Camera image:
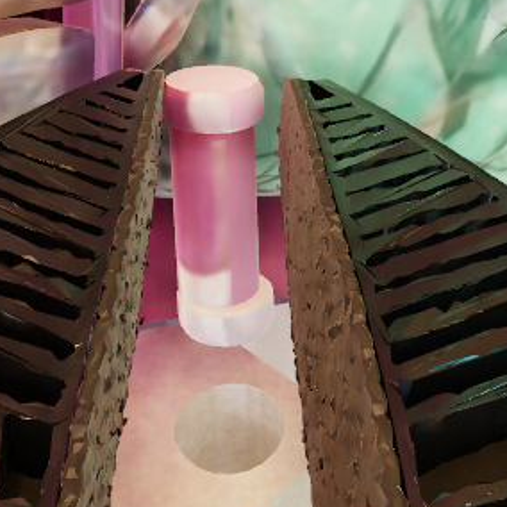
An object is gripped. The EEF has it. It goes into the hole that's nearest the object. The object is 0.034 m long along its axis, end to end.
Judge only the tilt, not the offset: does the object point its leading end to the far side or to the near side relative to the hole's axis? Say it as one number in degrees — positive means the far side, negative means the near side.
-14
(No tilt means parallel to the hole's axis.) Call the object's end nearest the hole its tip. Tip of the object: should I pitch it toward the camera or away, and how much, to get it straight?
Away, 14°
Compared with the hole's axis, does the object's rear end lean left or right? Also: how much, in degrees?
Right, 1°
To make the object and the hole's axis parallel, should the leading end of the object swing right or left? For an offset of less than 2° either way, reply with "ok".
ok
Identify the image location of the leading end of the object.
(226,322)
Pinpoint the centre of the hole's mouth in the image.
(229,426)
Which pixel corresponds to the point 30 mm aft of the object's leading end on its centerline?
(225,107)
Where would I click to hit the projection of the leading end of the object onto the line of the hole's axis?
(226,324)
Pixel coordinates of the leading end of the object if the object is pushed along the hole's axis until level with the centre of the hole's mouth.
(229,424)
